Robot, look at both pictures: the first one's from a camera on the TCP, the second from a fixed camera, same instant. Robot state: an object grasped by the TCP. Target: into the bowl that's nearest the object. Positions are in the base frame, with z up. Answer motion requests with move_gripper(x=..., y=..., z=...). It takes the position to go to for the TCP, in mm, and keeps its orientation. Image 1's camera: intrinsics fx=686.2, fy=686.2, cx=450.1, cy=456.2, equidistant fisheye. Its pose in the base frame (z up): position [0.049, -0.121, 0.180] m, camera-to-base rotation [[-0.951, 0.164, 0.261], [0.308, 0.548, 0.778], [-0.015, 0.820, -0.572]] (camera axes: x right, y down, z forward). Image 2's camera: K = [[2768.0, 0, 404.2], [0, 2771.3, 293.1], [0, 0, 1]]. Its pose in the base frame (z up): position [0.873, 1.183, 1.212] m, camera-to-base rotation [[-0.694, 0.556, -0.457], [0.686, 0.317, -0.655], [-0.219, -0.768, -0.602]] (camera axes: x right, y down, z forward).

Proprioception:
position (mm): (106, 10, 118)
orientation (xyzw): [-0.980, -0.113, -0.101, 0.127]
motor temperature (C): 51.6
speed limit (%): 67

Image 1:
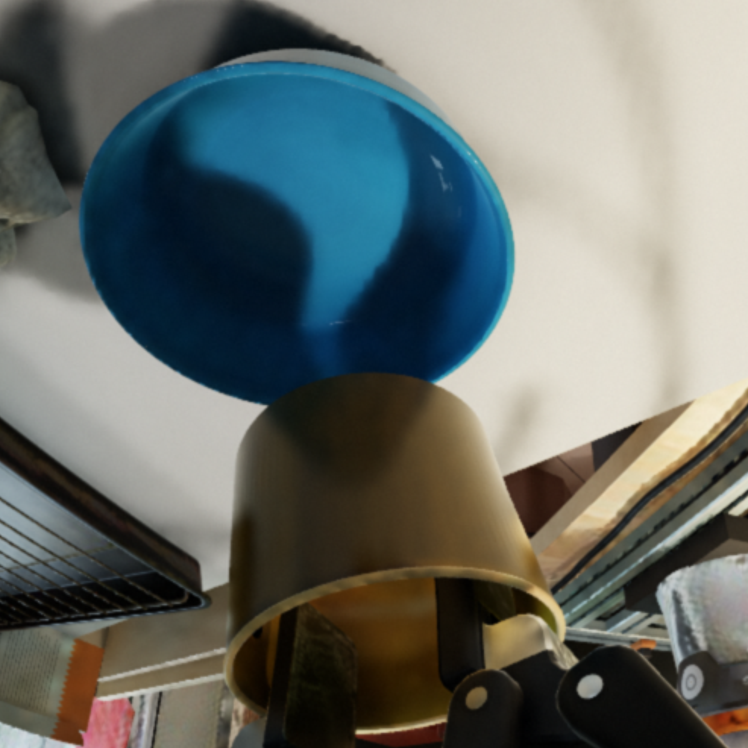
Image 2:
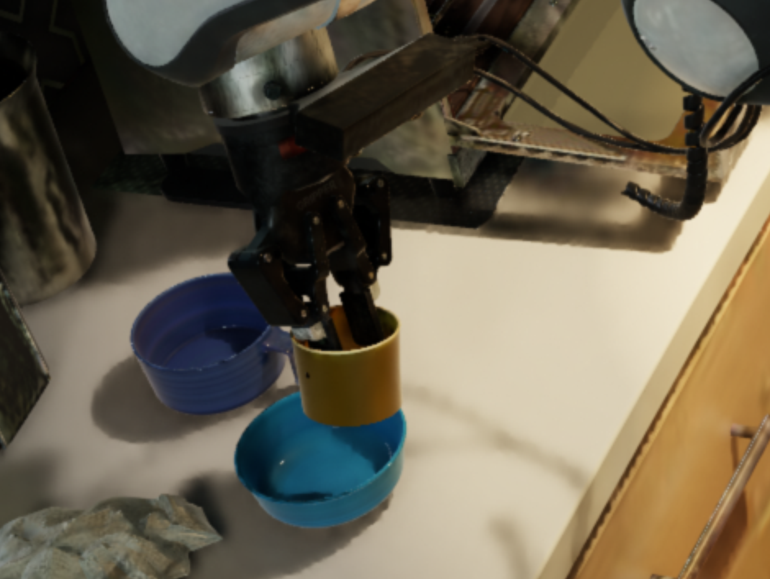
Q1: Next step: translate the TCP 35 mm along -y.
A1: move_gripper(x=106, y=-25, z=118)
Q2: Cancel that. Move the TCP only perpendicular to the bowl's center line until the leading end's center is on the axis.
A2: move_gripper(x=117, y=-26, z=118)
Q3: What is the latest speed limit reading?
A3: 67%
